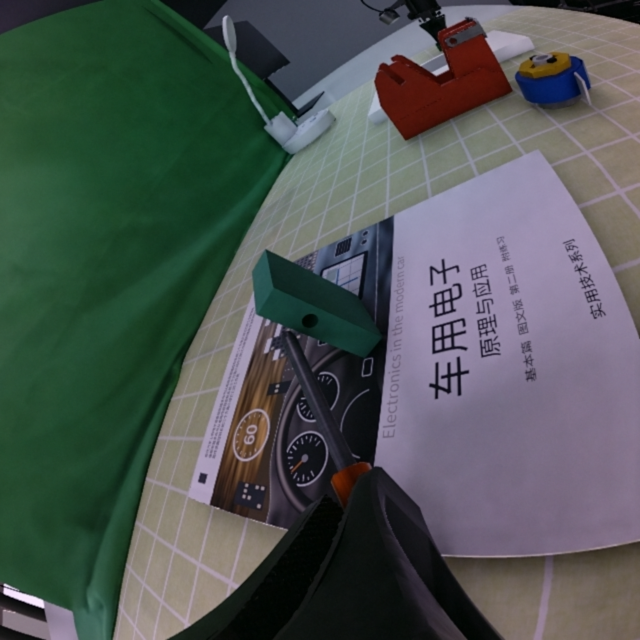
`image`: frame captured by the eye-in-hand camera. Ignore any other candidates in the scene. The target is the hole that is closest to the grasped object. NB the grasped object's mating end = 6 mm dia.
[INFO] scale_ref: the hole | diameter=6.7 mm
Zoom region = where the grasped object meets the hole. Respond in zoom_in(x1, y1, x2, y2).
zoom_in(250, 280, 370, 400)
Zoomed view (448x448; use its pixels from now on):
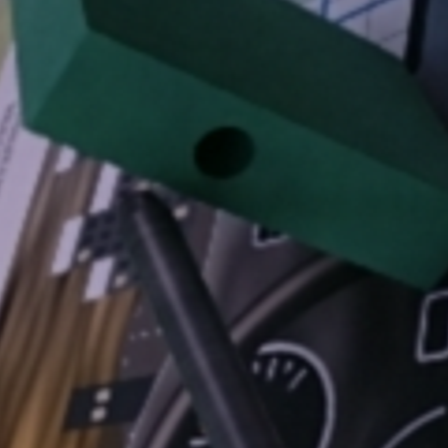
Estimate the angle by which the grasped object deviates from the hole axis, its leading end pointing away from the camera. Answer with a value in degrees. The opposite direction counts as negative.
-12
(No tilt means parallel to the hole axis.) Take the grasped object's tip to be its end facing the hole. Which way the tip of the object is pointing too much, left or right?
It points too much to the left.
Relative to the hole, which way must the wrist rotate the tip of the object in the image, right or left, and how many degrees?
Right, 7 degrees
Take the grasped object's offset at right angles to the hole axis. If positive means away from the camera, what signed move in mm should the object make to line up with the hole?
-1.6 mm
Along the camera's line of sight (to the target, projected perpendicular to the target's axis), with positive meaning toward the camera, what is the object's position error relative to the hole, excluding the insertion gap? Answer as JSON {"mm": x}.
{"mm": -1.6}
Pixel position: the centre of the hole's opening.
(224, 153)
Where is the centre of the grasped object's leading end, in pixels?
(137, 202)
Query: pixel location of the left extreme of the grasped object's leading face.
(116, 210)
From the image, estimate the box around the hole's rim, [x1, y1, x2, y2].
[193, 126, 255, 178]
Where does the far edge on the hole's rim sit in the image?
(231, 177)
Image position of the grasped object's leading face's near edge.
(133, 187)
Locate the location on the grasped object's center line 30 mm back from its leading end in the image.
(238, 428)
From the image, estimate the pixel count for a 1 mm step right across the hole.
9.3
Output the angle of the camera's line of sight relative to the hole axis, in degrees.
36°
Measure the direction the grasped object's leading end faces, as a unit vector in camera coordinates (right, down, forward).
[-0.37, -0.67, 0.65]
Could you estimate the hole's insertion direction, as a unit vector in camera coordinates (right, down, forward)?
[-0.22, -0.56, 0.80]
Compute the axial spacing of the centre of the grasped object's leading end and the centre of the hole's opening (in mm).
2.1 mm
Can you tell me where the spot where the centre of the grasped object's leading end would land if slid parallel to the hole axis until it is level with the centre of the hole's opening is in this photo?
(135, 190)
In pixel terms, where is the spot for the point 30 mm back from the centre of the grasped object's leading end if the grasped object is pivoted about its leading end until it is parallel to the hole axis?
(186, 403)
